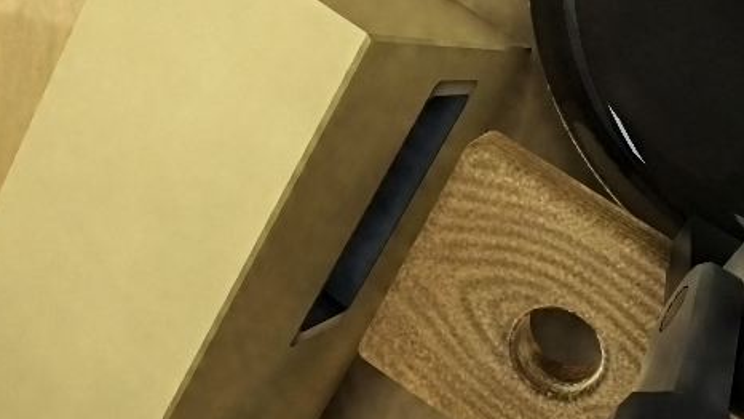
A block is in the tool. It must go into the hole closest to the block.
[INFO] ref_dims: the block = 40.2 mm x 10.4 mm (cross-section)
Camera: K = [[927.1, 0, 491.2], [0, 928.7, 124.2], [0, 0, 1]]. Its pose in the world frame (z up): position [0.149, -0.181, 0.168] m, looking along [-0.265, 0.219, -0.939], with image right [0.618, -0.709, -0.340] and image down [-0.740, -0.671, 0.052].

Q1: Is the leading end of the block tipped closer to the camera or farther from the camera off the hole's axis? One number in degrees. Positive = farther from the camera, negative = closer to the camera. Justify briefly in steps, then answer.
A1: If it were straight, the block would be seen about 75° from end-on
It's seen about 81° from end-on
Its tail end leans 81 - 75 = 6° farther from the camera, so its leading end points closer to the camera
So: -6
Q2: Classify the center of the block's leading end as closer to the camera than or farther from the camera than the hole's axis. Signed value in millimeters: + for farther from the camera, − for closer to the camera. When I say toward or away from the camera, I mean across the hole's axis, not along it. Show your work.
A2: Leading end at [420, 240], hole at [385, 212]
Gap along the axis ≈ 10.8 mm
Pushed straight in, it lands at [366, 201]
Its miss has a component of 21.5 px closer to the camera
Scale that way ≈ 1.92 px/mm
Offset = 21.5 / 1.92 = 11.2 mm
So: -11.2
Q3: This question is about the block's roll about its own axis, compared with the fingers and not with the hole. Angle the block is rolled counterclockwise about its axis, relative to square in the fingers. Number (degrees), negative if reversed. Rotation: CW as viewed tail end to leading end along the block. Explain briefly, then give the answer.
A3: Across its leading end, its midline runs from [366, 340] to [480, 131]
Square in the fingers, that would run from [362, 344] to [483, 130]
So it's rolled about 5° counterclockwise
So: 5
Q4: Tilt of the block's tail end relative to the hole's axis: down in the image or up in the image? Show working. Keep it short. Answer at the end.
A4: Leading end at [420, 240]
30 mm back along its center line: [589, 351]
If it were straight, that would be at [583, 359]
The difference has a component of 9.5 px up in the image
At about 6.95 px/mm, that's 9.5 / 6.95 = 1.4 mm
Its tail end leans asin(1.4 / 30) = 3° that way, so its leading end points down in the image
So: Up
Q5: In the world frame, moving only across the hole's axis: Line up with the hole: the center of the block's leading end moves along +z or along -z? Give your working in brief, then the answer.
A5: Move down in the image ≈ -0.3 mm, along [-0.91, -0.16, 0.37]
Move farther from the camera ≈ 11.2 mm, along [-0.37, -0.06, -0.93]
z: -0.3 × 0.37 + 11.2 × -0.93 = -10.5 mm
So: -z
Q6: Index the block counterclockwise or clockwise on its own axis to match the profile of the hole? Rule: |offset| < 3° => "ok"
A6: Clockwise
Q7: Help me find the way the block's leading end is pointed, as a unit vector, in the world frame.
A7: [-0.17, 0.98, 0.10]
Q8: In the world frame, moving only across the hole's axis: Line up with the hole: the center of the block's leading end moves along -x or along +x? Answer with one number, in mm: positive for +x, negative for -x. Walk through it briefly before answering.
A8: Move down in the image ≈ -0.3 mm, along [-0.91, -0.16, 0.37]
Move farther from the camera ≈ 11.2 mm, along [-0.37, -0.06, -0.93]
x: -0.3 × -0.91 + 11.2 × -0.37 = -3.9 mm
So: -3.9
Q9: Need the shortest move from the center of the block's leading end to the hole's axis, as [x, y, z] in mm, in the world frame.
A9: [-3.8, -0.7, -10.5]
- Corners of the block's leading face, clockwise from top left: [468, 139], [491, 125], [380, 327], [352, 354]
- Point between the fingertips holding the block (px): [664, 386]
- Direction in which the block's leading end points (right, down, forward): [-0.84, -0.52, 0.17]
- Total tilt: 6°
